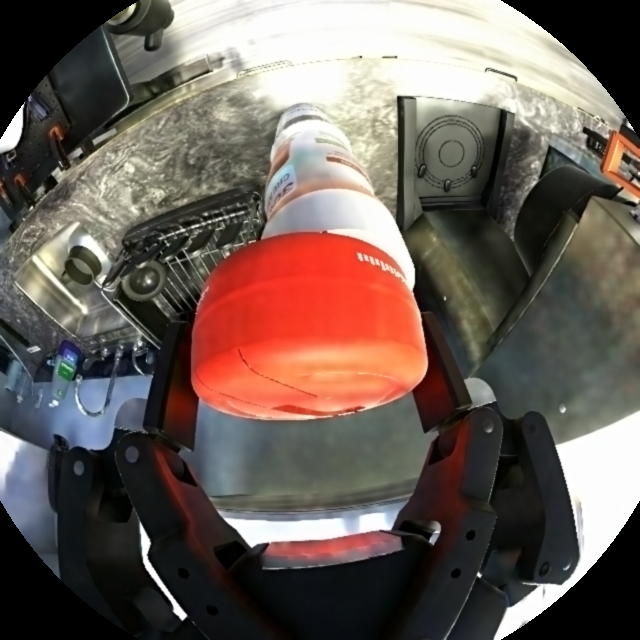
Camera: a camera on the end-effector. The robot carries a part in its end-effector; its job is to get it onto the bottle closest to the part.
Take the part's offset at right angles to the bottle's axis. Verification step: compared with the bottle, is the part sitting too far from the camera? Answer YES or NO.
NO
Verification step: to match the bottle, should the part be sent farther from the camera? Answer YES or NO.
YES
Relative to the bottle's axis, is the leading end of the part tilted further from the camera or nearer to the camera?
Nearer
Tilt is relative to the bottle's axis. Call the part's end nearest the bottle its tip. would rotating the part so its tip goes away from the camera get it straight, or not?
yes
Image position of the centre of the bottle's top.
(337, 298)
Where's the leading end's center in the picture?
(304, 313)
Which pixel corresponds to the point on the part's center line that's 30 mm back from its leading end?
(311, 396)
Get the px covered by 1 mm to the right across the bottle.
2.4
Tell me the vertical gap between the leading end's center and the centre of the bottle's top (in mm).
11.8 mm
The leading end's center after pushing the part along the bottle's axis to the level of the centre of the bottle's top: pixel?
(302, 289)
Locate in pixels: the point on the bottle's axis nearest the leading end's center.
(342, 321)
